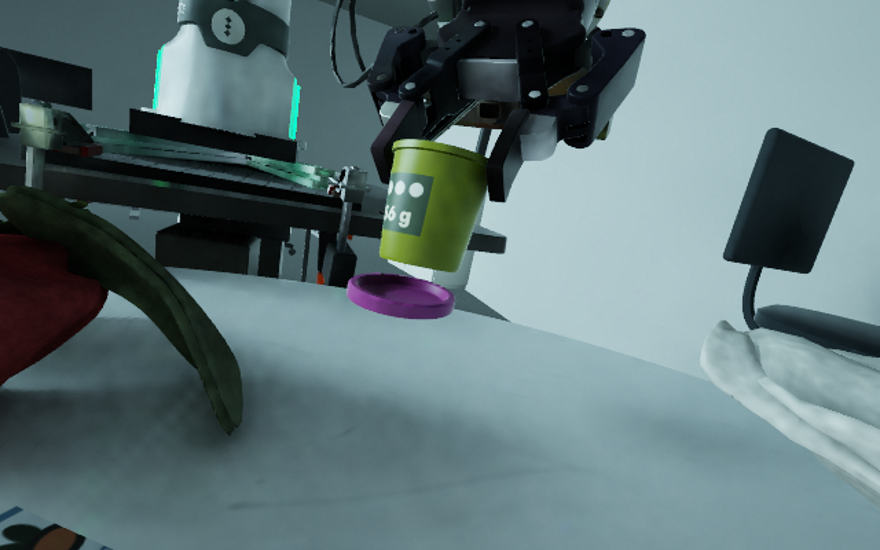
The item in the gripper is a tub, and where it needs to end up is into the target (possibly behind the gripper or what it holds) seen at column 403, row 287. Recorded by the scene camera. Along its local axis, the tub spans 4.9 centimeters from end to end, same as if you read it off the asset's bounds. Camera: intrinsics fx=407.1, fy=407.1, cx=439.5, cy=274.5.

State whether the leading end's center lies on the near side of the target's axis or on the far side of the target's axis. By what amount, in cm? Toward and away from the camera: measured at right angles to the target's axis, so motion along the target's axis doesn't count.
Unclear from this view: probably between 0.50 cm to the near side and 0.60 cm to the far side. I'd look again from closer, or from another side.
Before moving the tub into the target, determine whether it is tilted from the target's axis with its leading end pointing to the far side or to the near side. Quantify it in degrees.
7.9 degrees to the near side
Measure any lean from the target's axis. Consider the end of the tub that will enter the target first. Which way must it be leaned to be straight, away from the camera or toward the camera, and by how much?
Away from the camera, 7.9°
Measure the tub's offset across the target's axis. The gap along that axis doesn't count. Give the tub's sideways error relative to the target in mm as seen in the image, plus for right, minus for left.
+5.2 mm
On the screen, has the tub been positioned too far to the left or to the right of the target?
It has been positioned too far to the right.
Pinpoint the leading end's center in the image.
(418, 264)
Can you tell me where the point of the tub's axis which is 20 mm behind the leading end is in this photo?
(427, 220)
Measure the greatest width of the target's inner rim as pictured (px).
91
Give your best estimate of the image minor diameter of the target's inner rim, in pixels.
24
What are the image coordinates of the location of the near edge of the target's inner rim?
(400, 300)
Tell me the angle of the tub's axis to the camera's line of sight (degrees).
86.5
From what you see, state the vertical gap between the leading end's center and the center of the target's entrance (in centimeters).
1.23
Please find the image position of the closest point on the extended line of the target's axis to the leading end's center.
(407, 261)
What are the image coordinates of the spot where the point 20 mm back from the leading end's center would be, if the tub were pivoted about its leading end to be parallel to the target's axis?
(426, 220)
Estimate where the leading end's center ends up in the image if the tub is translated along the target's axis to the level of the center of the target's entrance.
(414, 289)
